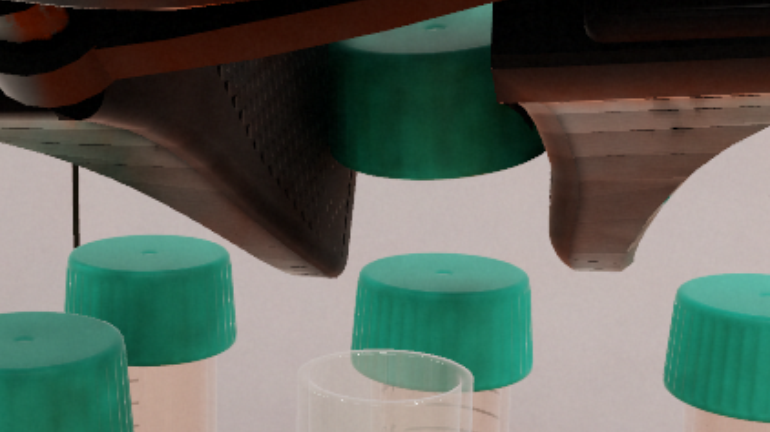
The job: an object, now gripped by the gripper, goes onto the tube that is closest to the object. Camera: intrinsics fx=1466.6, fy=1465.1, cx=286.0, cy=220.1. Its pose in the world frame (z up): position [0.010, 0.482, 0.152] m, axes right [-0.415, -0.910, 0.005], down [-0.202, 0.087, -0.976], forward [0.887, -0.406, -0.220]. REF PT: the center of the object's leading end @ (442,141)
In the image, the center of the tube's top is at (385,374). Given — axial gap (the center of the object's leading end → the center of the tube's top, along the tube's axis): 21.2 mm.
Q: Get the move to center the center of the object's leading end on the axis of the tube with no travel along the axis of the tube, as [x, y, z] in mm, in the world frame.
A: [-3.1, 7.3, 0.0]
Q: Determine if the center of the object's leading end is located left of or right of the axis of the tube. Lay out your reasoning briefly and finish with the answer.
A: Bottom at (442,141), tube at (385,374)
Gap along the axis ≈ 21.2 mm
Pushed straight on, it lands at (436,355)
Its miss has a component of 50.6 px right
Scale that way ≈ 10.49 px/mm
Offset = 50.6 / 10.49 = 4.8 mm
Answer: Right
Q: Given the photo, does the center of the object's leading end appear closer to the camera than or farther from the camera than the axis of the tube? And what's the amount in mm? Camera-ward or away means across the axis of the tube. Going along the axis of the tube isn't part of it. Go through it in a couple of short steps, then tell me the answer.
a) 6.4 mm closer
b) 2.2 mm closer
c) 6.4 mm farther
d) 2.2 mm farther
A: Bottom at (442,141), tube at (385,374)
Gap along the axis ≈ 21.2 mm
Pushed straight on, it lands at (436,355)
Its miss has a component of 20.9 px farther from the camera
Scale that way ≈ 3.28 px/mm
Offset = 20.9 / 3.28 = 6.4 mm
Answer: c
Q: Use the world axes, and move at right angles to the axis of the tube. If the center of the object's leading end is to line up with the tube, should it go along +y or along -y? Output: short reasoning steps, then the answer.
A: Move right ≈ -4.8 mm, along [-0.50, -0.87, 0.00]
Move farther from the camera ≈ -6.4 mm, along [0.87, -0.50, 0.00]
y: -4.8 × -0.87 + -6.4 × -0.5 = 7.4 mm
Answer: +y
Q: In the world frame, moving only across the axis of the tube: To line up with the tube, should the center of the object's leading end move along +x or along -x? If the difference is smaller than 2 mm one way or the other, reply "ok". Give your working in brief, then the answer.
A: Move right ≈ -4.8 mm, along [-0.50, -0.87, 0.00]
Move farther from the camera ≈ -6.4 mm, along [0.87, -0.50, 0.00]
x: -4.8 × -0.5 + -6.4 × 0.87 = -3.2 mm
Answer: -x
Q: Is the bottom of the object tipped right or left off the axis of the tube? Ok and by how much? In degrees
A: 5° right
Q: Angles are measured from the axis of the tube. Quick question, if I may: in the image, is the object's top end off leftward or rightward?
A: It is off 5° leftward.
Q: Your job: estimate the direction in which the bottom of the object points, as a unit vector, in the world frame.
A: [0.09, -0.16, -0.98]
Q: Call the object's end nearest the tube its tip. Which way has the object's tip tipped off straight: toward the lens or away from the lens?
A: Away from the lens, by 9°.
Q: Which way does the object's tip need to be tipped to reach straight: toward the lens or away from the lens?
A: Toward the lens, by 9°.
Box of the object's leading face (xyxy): [330, 107, 556, 181]
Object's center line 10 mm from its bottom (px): (435,39)
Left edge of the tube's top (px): (296,371)
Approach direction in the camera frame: [0.00, 0.98, 0.22]
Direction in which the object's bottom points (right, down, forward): [0.10, 0.93, 0.36]
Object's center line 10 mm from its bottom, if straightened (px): (445,35)
